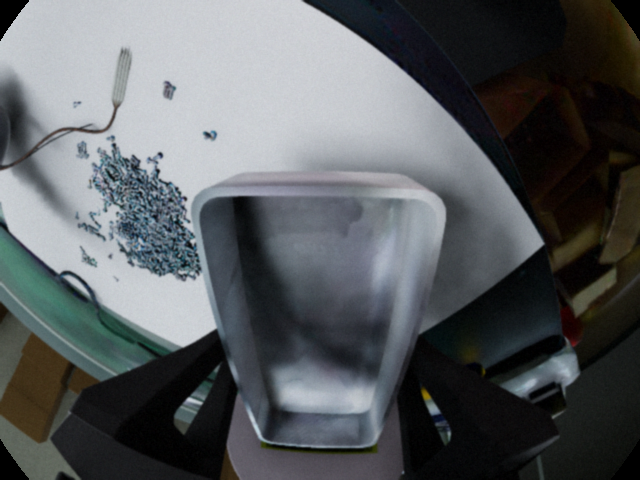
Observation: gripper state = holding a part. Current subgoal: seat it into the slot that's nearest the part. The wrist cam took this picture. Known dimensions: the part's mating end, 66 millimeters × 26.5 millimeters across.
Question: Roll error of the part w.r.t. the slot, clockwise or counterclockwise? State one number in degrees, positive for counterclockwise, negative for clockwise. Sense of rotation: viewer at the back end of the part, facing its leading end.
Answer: 0
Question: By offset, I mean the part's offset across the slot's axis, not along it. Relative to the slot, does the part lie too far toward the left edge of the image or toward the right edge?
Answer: It lies too far toward the left edge.
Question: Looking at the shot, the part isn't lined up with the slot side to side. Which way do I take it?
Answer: Right
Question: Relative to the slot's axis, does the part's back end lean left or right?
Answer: Left
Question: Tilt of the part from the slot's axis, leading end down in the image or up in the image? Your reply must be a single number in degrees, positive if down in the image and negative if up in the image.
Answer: 16
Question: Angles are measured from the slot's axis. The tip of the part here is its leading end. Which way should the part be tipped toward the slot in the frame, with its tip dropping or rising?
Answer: rising
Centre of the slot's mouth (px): (320, 431)
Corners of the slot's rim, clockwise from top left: (271, 408), (371, 413), (372, 451), (265, 446)
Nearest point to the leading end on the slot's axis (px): (321, 429)
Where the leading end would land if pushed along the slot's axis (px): (317, 431)
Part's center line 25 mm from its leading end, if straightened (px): (320, 421)
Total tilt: 16 deg
